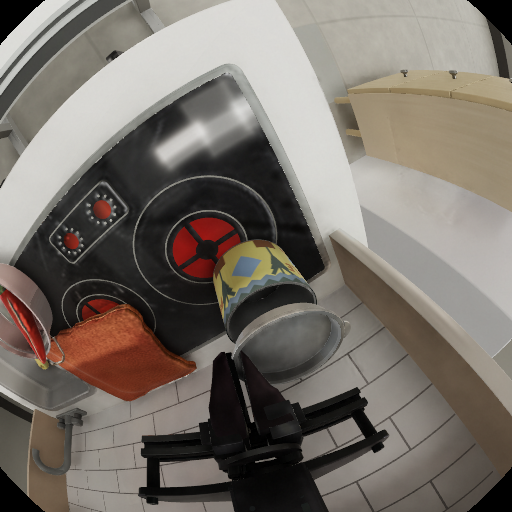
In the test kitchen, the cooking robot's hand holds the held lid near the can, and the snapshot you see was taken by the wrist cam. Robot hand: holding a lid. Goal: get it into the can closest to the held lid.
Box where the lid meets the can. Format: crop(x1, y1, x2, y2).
crop(180, 230, 360, 410)
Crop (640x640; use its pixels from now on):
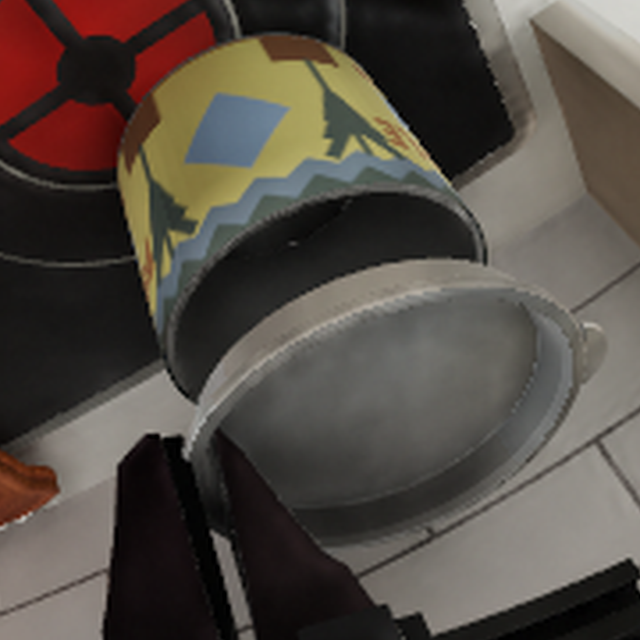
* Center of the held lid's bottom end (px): [375, 397]
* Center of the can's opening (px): [333, 319]
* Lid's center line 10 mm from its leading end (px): [397, 445]
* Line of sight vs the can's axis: 52.9°
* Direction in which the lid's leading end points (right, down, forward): [-0.24, -0.47, 0.85]
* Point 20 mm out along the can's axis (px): [374, 403]
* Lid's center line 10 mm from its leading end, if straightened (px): [400, 447]
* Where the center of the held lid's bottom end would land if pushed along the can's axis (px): [326, 297]
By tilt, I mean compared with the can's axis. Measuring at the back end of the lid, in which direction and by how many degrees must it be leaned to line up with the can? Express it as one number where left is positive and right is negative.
-2.0°
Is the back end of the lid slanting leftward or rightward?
It slants leftward.
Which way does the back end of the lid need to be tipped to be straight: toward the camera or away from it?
The back end needs to be tipped away from the camera.
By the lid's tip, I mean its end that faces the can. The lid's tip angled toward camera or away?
away
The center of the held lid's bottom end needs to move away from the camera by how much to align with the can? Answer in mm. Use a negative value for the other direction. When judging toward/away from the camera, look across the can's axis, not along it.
6.7
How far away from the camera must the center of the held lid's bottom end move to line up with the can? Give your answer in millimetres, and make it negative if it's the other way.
6.7
